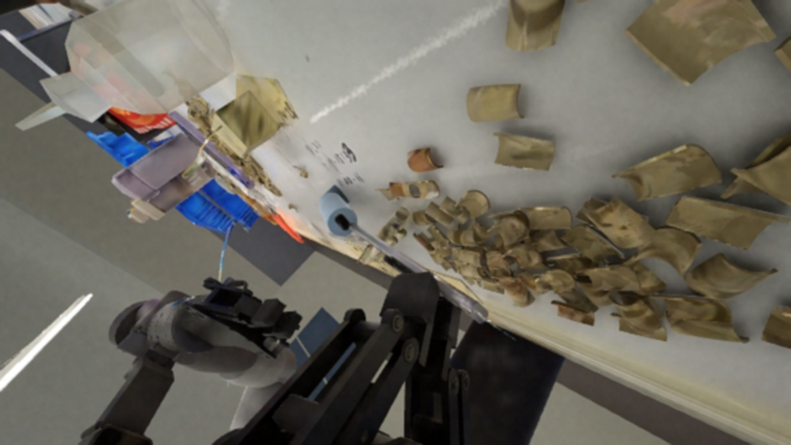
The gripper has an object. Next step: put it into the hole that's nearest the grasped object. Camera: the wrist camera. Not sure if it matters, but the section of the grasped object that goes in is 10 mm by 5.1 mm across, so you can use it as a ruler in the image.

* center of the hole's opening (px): [342, 222]
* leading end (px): [355, 228]
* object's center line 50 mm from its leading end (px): [391, 253]
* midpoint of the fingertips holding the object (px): [430, 280]
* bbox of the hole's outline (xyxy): [335, 215, 350, 229]
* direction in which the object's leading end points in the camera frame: [-0.51, -0.24, 0.83]
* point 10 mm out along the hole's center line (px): [346, 227]
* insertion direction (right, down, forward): [-0.37, -0.30, 0.88]
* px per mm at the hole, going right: 1.5
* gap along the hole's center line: 2.7 mm
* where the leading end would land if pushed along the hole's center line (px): [354, 227]

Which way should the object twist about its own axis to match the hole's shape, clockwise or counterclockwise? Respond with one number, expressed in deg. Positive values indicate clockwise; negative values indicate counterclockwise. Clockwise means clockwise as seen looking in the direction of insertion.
8

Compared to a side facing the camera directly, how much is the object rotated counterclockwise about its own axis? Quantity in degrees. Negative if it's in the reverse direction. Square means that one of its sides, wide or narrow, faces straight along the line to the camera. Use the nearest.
-5

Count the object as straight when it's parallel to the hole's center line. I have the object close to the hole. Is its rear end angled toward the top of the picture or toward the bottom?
Top

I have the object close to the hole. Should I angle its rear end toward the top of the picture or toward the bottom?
Bottom

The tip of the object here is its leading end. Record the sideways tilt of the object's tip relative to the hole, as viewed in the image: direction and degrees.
Left, 8°

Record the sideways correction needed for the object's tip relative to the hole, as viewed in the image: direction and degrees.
Right, 8°

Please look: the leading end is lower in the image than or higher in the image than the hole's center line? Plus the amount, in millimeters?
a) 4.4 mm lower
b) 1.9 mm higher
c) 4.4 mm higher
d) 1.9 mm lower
a

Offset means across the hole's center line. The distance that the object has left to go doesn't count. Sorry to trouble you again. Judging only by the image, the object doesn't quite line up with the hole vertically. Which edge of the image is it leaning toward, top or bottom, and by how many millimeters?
Bottom, 4.4 mm
